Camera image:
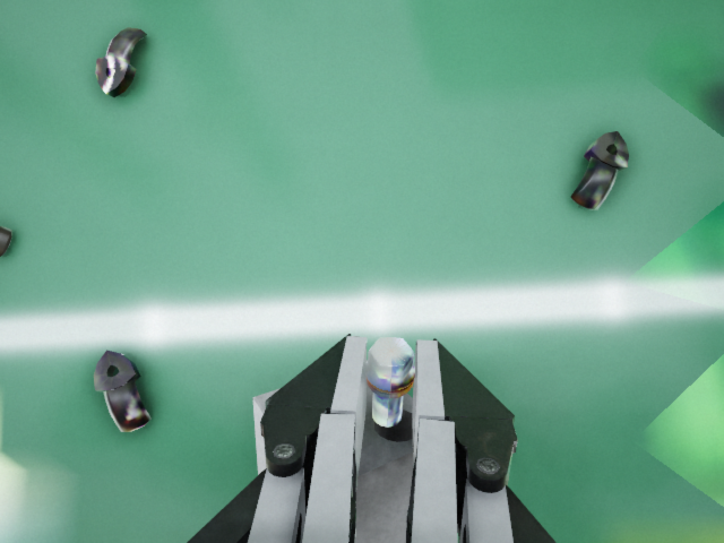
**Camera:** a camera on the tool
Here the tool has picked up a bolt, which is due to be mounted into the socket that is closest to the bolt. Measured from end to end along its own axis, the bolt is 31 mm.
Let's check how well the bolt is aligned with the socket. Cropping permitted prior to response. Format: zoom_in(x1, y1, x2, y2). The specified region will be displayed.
zoom_in(280, 320, 440, 480)
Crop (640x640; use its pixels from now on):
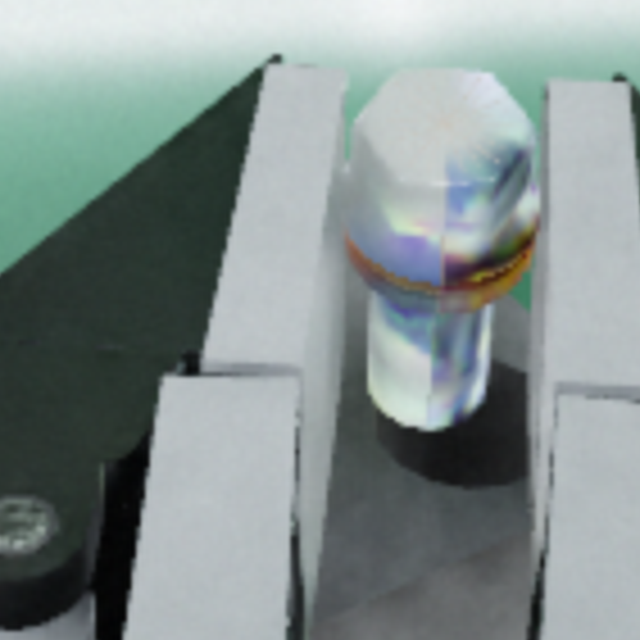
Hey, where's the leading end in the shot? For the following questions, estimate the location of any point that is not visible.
[426, 385]
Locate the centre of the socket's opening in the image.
[468, 418]
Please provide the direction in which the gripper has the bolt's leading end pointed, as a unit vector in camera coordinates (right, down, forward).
[-0.01, 0.78, 0.62]
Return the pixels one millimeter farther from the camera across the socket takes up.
8.5
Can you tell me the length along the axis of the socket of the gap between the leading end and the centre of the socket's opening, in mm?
1.5 mm
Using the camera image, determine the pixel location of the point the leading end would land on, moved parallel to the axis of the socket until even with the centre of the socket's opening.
[425, 400]
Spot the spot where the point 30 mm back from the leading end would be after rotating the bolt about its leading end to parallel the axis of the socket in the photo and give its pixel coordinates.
[448, 72]
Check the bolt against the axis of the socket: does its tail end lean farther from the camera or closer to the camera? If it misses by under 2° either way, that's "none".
Closer
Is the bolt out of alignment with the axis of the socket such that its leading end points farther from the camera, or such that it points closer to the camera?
Farther
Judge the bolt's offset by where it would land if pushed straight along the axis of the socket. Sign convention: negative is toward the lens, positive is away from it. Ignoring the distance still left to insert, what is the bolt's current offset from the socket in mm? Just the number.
1.7
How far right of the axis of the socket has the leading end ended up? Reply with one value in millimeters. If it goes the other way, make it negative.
-3.5
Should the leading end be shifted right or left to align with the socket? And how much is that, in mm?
Right, 3.5 mm
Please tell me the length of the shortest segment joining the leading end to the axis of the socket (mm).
3.9 mm
